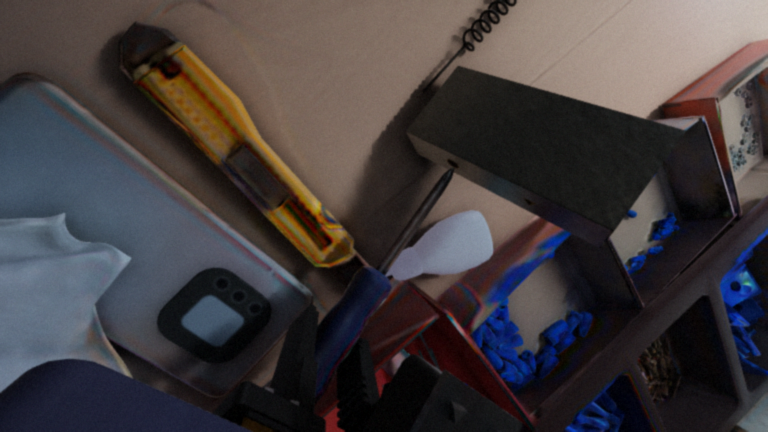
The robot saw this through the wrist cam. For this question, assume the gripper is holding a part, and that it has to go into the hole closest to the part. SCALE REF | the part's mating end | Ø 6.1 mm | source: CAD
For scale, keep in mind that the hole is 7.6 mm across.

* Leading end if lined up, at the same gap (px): (450, 167)
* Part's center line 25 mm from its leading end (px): (428, 204)

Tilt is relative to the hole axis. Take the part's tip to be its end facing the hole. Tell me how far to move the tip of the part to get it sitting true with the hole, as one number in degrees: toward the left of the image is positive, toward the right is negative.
-2.6°

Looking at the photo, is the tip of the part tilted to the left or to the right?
To the left.
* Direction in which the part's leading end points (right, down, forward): [0.58, -0.79, 0.19]

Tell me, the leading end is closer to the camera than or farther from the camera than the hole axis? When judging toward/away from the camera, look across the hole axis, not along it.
Closer

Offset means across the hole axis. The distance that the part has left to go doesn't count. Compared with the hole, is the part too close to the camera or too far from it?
Too close
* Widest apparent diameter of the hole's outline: 14 px
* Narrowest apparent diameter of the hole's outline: 5 px
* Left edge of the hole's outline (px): (447, 159)
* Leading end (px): (453, 167)
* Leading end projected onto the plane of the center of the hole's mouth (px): (456, 164)
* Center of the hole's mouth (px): (452, 163)
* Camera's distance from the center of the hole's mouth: 17.1 cm
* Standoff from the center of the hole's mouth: 2 mm
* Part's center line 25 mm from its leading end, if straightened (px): (425, 204)
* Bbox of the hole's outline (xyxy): [447, 159, 458, 168]

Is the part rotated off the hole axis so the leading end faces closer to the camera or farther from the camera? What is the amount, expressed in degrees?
7.5° farther

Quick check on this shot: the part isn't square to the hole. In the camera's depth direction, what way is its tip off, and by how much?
Away from the camera, 7.5°
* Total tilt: 7.9°
